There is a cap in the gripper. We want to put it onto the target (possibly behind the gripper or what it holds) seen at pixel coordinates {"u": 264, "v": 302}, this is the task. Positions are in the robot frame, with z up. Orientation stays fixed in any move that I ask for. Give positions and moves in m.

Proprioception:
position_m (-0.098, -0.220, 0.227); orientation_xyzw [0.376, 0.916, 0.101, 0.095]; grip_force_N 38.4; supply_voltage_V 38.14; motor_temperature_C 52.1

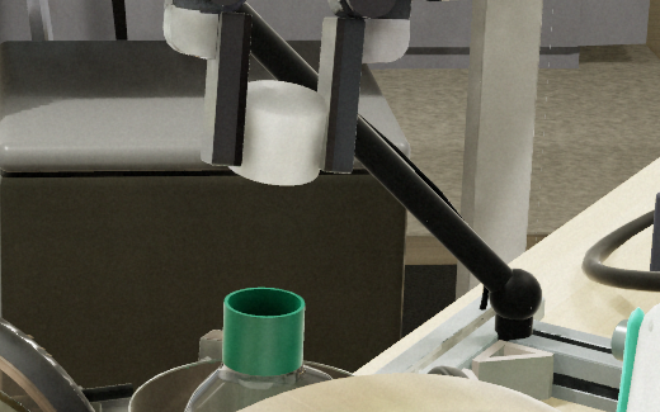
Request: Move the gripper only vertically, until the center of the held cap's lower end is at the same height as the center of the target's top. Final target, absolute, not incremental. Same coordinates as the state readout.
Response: (-0.098, -0.220, 0.192)
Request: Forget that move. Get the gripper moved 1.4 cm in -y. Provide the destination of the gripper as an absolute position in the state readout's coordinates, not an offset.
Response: (-0.098, -0.234, 0.227)
